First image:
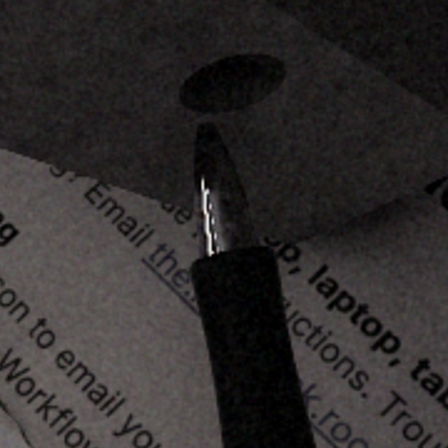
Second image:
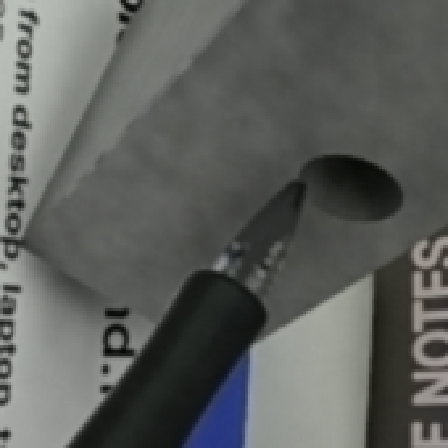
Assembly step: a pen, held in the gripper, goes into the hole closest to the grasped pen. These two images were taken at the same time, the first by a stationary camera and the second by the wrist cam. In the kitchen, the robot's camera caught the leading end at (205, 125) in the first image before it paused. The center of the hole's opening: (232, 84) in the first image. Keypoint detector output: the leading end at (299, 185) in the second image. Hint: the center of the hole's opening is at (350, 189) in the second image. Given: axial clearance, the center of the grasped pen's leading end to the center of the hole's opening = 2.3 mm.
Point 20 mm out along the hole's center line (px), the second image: (309, 317)
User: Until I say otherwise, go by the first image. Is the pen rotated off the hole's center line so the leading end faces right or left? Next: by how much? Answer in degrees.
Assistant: Right, 3°
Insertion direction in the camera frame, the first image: [-0.18, -0.92, 0.33]
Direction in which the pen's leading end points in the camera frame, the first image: [-0.18, -0.98, 0.11]
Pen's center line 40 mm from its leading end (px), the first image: (263, 419)
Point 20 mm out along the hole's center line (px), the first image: (268, 222)
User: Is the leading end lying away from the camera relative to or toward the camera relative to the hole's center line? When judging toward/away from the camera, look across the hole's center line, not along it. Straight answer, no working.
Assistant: Away
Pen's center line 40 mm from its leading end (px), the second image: (132, 439)
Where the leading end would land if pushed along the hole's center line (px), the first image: (201, 110)
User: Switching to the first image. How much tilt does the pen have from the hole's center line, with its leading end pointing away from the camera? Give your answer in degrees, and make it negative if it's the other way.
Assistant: -13
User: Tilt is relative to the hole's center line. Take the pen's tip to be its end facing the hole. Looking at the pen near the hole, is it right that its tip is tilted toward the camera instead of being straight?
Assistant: Yes
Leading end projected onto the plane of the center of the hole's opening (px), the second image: (304, 172)
